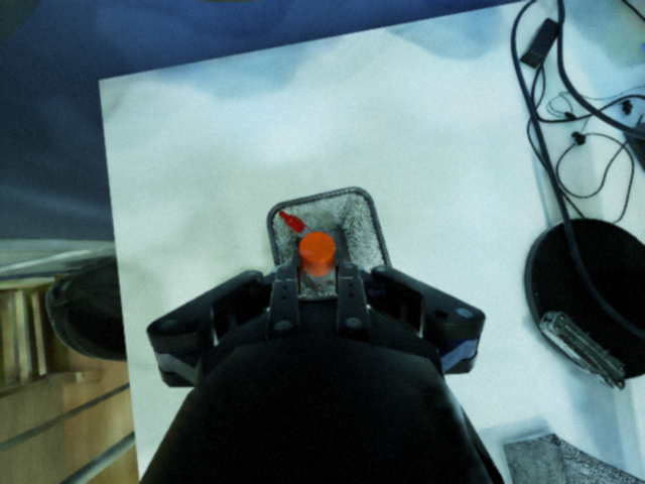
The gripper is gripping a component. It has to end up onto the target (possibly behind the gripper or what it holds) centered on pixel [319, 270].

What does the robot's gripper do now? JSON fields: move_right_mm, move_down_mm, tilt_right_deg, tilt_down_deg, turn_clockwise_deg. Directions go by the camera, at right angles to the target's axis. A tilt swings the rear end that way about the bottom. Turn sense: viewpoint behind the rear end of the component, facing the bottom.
{"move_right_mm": 1.9, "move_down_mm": 7.1, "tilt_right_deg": 2, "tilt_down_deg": 22, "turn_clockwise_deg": 0}
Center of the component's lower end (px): (317, 261)
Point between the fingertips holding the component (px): (317, 258)
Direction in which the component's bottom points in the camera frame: [0.01, 0.52, 0.85]
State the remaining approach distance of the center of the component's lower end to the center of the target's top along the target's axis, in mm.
Hard to tell when looking along the axis: roughly 1 to 21 mm. A side view would settle it.
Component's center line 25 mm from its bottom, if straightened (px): (318, 258)
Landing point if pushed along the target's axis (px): (317, 262)
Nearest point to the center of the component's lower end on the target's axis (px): (320, 270)
